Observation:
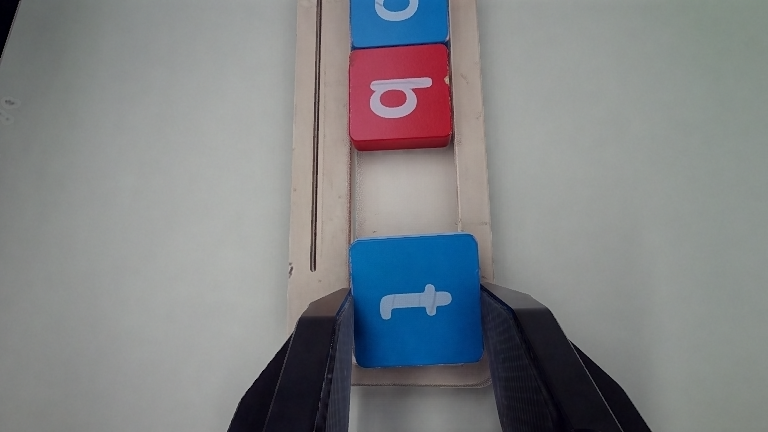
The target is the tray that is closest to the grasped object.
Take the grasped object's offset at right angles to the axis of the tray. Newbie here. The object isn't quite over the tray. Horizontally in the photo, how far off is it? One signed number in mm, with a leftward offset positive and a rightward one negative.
-3 mm
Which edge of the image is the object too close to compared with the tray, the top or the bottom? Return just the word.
bottom
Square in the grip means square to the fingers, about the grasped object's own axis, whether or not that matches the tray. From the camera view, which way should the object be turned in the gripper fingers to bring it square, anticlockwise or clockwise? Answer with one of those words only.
clockwise
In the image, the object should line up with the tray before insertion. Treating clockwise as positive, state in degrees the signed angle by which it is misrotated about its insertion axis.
-2°
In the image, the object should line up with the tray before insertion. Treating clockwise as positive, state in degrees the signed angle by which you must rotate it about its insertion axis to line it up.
+2°
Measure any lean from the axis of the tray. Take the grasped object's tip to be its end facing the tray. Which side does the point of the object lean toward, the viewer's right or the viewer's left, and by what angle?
The viewer's left, 4°
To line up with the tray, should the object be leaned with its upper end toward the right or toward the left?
Its upper end should be leaned toward the left.
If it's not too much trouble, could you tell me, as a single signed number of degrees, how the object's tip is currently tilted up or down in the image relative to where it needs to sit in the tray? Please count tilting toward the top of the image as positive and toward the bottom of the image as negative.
+12°
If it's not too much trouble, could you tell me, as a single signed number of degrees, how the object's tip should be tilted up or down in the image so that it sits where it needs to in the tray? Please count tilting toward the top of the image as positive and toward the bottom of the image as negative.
-12°
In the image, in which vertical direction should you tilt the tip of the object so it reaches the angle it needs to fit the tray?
Down
